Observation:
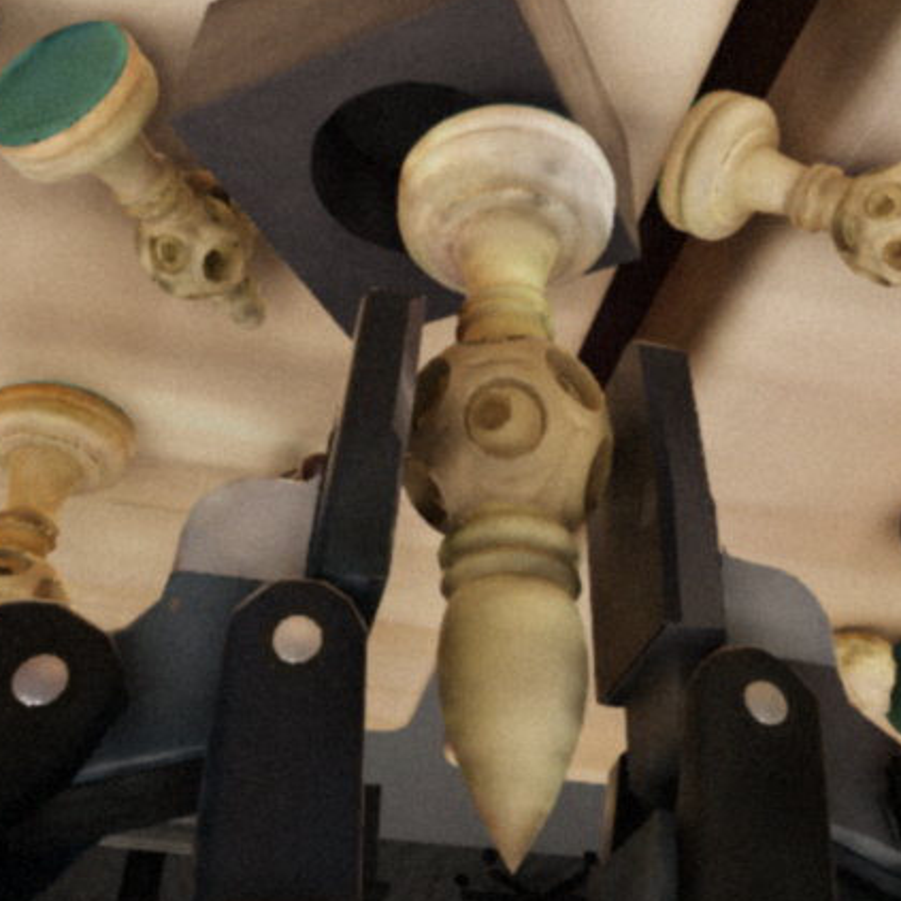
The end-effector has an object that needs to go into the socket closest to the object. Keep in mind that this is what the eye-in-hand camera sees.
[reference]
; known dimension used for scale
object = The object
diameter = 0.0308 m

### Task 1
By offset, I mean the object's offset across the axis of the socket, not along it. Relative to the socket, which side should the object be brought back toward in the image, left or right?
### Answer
Left

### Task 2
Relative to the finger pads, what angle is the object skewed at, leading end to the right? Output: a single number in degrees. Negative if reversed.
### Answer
-1

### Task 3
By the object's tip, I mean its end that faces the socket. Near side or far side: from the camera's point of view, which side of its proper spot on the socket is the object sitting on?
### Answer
Near side

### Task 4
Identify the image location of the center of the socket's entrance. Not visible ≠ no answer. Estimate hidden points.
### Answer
[420, 175]

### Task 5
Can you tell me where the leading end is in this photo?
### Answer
[506, 188]

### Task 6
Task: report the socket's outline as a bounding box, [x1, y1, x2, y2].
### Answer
[310, 81, 532, 256]

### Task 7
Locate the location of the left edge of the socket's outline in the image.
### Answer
[309, 169]

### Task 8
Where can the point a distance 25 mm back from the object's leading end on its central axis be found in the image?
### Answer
[505, 315]

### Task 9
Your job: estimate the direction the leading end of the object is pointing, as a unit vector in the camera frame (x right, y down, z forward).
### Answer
[0.02, -0.75, 0.66]

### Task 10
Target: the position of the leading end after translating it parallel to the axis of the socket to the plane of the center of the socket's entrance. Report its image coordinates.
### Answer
[506, 163]
